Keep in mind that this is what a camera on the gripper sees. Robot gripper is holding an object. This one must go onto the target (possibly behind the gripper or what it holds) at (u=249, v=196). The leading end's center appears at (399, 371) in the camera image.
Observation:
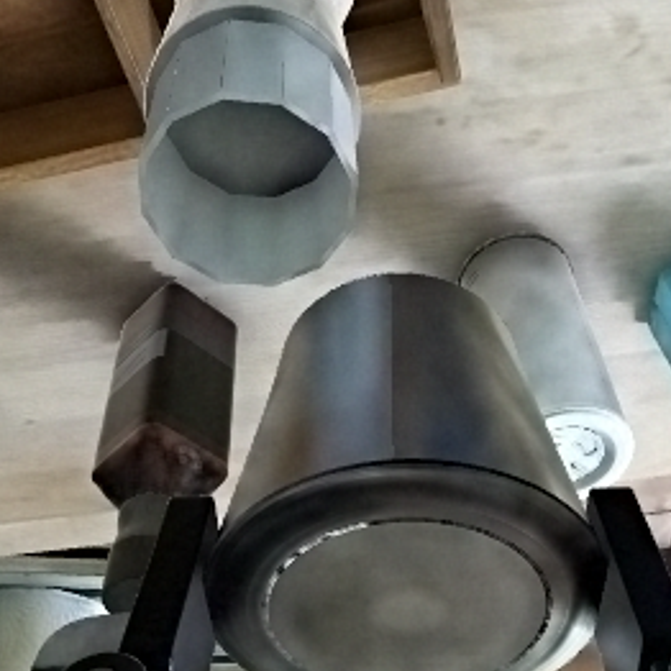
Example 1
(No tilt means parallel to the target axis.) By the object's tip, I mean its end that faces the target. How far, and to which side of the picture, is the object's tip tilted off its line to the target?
3.7° to the right
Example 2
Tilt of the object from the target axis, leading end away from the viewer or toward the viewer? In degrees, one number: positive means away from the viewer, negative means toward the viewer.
1.3
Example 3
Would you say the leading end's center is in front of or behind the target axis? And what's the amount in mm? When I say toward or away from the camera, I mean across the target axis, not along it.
Behind, 29.0 mm
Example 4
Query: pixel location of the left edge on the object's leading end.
(279, 370)
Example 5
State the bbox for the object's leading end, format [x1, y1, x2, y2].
[281, 270, 516, 455]
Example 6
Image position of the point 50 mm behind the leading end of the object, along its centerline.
(404, 562)
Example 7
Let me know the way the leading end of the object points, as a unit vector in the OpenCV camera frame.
[-0.03, -0.68, 0.73]
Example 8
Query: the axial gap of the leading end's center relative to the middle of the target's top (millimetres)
20.0 mm
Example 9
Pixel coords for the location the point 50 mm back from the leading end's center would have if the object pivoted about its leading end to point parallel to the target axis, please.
(423, 566)
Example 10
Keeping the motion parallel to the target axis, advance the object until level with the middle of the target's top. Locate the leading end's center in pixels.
(391, 312)
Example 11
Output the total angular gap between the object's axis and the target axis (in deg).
3.9°
